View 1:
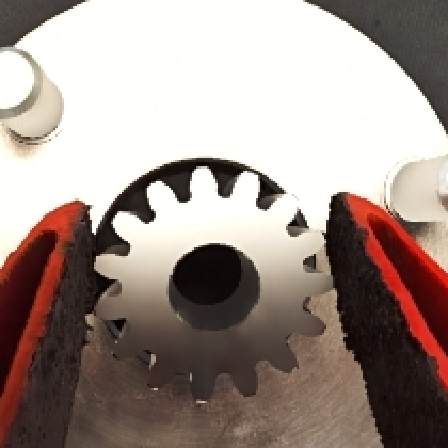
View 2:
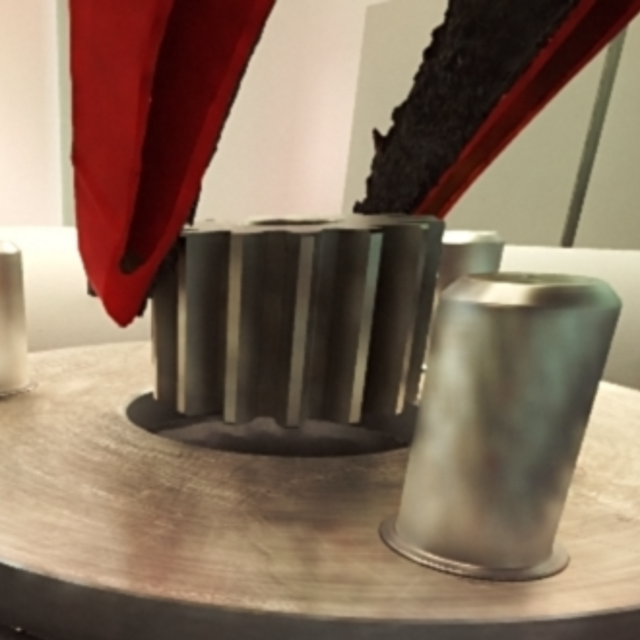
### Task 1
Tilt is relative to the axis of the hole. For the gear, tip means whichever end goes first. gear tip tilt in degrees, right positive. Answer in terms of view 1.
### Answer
2
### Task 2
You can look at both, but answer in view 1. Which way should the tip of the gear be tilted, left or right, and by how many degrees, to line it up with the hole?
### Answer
Left, 2 degrees
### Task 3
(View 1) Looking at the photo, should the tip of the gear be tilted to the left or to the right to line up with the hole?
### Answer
To the left.
